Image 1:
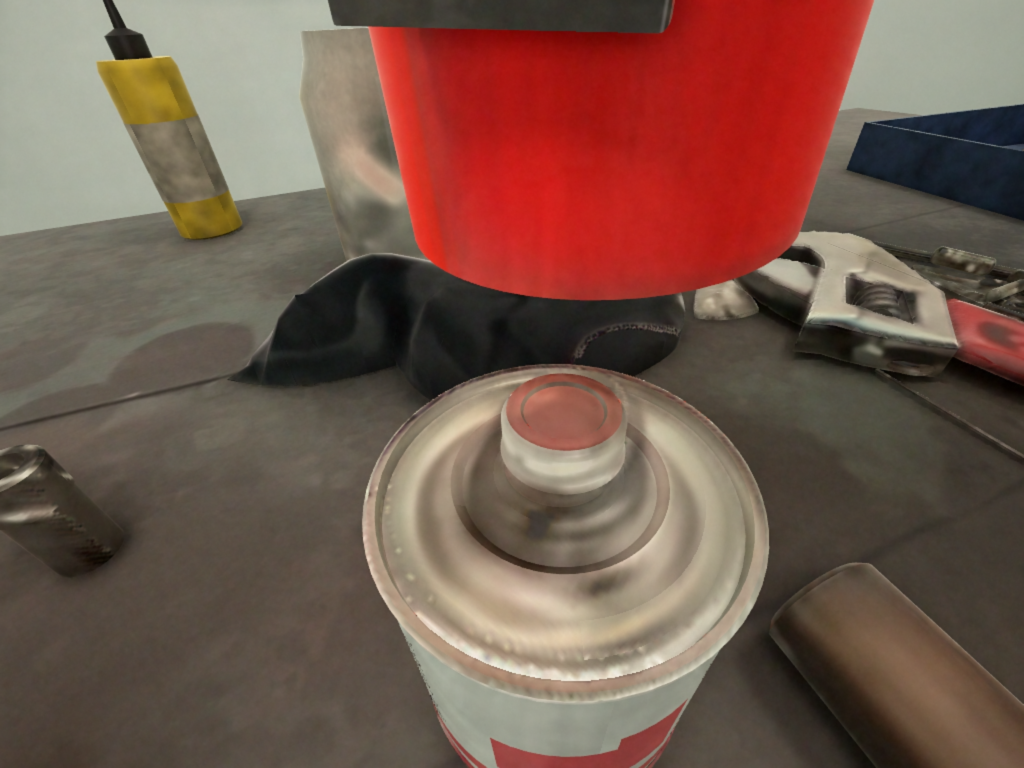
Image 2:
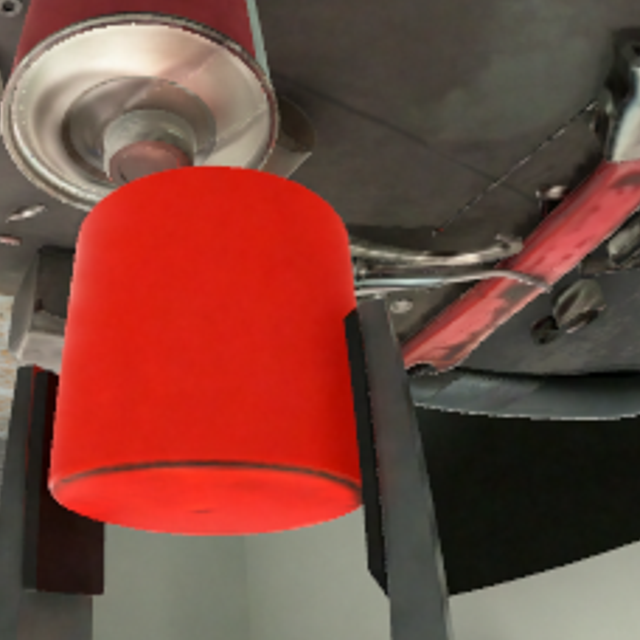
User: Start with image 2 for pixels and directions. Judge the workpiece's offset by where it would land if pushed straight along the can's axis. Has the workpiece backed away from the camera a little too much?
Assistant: No

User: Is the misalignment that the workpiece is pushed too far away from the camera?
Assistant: No

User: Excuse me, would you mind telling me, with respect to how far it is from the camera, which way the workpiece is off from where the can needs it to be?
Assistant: Too near the camera

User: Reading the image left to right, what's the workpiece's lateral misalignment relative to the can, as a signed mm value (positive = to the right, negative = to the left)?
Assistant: +14 mm

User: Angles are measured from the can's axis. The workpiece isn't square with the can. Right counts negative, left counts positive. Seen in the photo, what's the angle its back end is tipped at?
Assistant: 3°
